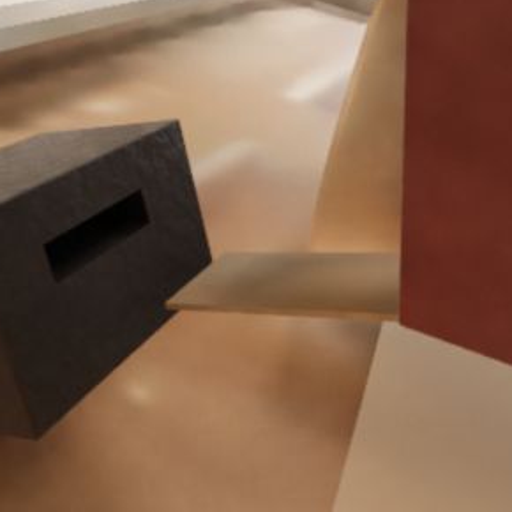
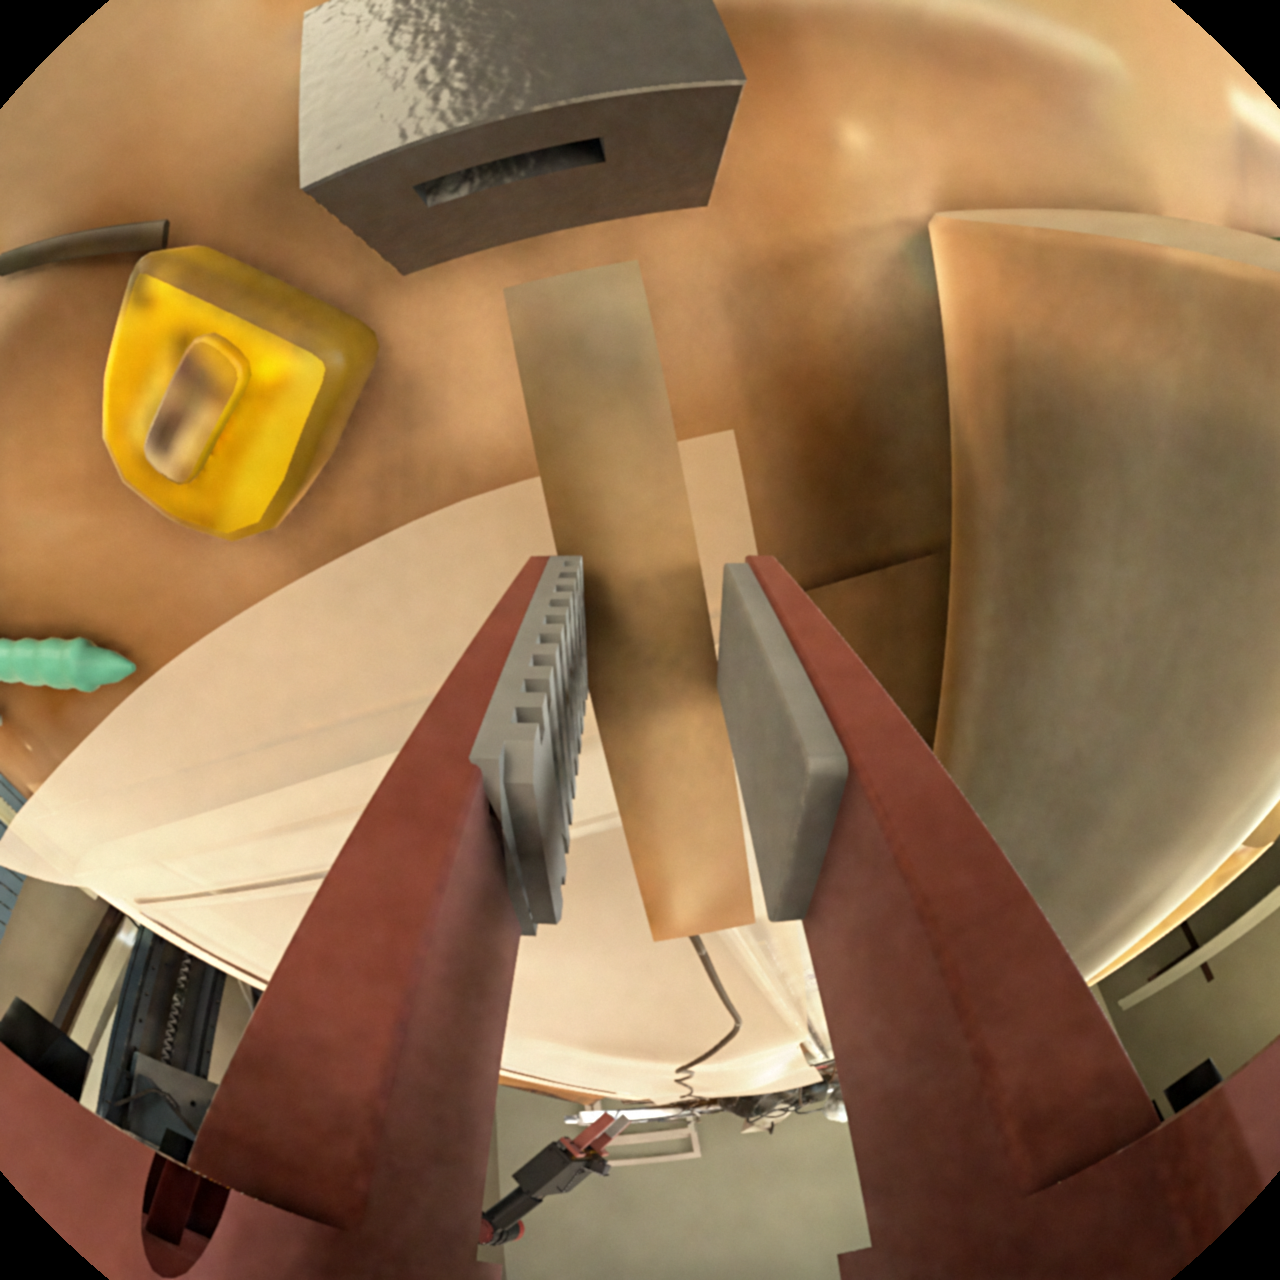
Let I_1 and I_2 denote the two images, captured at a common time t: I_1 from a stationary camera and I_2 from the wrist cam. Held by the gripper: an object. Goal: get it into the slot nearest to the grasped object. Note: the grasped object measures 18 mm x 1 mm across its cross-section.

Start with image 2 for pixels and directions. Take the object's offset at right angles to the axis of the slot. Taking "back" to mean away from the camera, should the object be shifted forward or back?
forward
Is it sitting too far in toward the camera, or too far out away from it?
Too far out away from it
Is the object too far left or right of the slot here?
right
